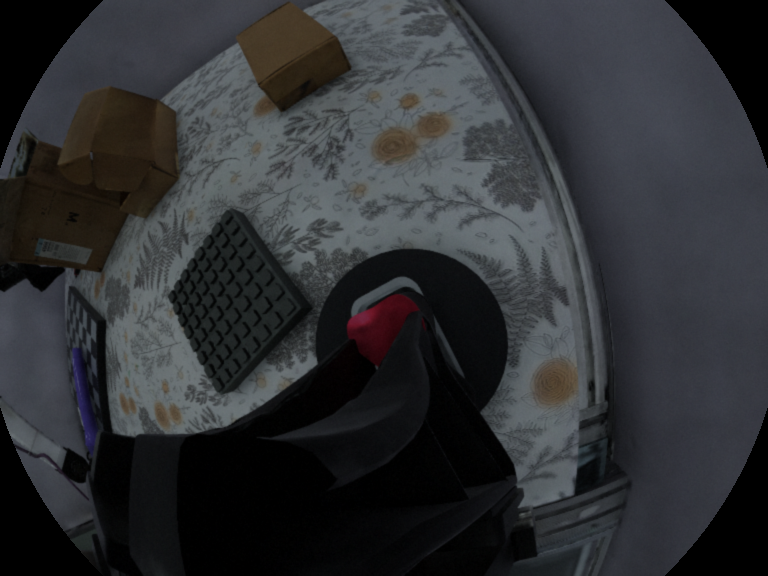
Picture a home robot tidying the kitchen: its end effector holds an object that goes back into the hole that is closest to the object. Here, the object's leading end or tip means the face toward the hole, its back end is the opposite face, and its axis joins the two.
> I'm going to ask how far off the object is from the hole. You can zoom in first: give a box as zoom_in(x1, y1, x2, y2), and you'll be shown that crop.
zoom_in(280, 200, 530, 450)
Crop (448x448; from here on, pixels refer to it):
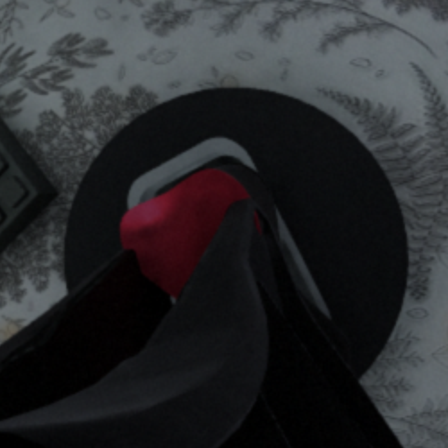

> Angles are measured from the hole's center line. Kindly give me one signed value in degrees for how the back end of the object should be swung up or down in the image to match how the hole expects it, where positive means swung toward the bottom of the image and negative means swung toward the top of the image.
-5.0°

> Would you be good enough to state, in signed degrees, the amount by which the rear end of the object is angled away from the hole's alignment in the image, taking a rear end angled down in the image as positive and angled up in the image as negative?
+5.0°

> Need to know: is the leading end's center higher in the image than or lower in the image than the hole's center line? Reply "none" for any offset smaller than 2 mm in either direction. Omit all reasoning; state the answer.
Lower

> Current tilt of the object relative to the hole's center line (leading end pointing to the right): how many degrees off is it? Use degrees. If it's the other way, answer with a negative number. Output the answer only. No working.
2.6

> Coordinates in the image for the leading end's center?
(246, 297)

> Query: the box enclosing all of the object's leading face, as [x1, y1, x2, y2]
[141, 162, 350, 414]

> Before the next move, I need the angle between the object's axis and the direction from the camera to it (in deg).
18.7°

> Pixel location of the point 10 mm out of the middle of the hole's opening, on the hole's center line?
(224, 271)

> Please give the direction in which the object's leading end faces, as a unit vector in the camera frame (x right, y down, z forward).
[0.26, -0.02, 0.97]

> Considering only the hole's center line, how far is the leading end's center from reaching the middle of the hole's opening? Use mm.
Can't tell exactly when looking along the axis: about 18 to 36 mm. A look from the side would help.

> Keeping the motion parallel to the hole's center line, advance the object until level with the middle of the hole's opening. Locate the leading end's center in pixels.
(254, 280)

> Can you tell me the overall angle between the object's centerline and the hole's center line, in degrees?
5.6°
